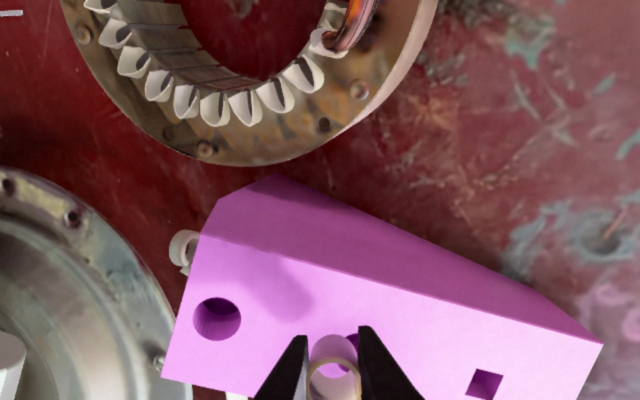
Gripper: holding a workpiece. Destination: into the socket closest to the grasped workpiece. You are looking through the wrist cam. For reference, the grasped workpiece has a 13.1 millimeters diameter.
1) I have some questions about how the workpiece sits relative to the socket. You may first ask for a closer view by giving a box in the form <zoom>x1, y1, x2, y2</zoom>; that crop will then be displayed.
<zoom>230, 200, 430, 400</zoom>
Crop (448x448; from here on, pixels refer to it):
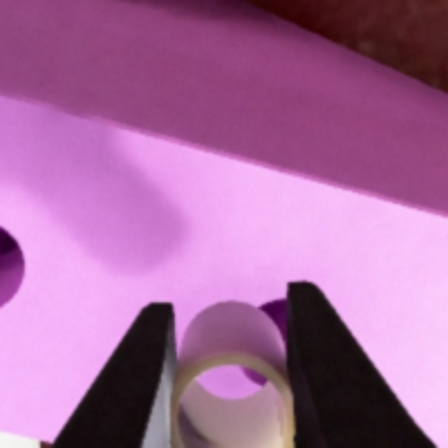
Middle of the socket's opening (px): (284, 344)
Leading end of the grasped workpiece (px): (232, 353)
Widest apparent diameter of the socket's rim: 102 px
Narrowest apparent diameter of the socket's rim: 90 px
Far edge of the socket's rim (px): (295, 388)
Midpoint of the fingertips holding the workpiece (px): (231, 336)
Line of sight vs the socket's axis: 33.7 degrees
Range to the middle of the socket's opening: 15.2 cm
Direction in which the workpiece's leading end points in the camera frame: [0.03, 0.09, 1.00]
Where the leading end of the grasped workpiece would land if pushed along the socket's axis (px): (220, 298)
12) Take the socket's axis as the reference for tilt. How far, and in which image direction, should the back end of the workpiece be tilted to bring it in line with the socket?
2.1° to the right
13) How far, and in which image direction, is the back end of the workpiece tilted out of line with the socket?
2.1° to the left
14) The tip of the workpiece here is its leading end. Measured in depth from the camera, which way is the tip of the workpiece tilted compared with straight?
Away from the camera
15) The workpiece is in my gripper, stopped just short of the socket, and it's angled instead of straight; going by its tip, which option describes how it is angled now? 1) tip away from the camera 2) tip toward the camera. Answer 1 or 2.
1
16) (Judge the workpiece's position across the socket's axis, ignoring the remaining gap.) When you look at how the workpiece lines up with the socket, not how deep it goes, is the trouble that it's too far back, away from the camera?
No
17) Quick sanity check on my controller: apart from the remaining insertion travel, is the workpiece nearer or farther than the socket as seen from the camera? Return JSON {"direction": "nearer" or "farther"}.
{"direction": "nearer"}
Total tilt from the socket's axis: 20.2 degrees
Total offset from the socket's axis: 11.9 mm
